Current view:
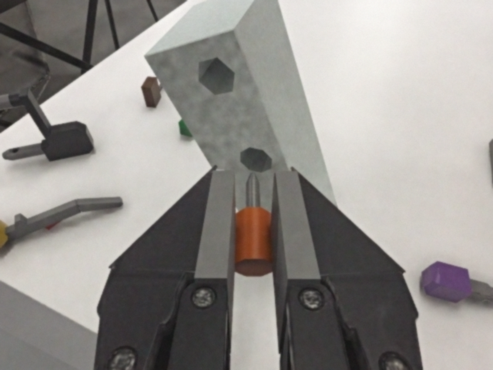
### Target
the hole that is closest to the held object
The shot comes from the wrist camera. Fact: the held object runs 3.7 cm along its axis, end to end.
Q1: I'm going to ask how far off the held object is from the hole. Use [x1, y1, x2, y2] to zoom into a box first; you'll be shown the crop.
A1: [110, 60, 350, 300]
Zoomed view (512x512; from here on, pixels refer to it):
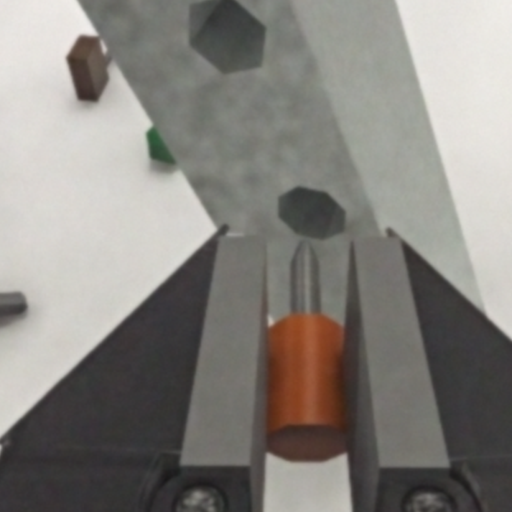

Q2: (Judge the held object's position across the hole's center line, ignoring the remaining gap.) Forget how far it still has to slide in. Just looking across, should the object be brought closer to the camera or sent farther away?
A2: farther away

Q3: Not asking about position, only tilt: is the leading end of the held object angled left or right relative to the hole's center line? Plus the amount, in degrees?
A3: left, 16°

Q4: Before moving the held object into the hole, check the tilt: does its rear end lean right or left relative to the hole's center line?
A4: right
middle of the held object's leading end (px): (304, 242)
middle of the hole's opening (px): (311, 214)
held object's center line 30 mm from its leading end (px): (306, 399)
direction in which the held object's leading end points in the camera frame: [0.00, -0.77, 0.64]
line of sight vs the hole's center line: 48°
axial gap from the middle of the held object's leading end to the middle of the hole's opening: 13.2 mm
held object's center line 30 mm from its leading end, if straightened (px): (246, 390)
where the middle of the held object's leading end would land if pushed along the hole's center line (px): (324, 191)
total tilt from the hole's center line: 17°
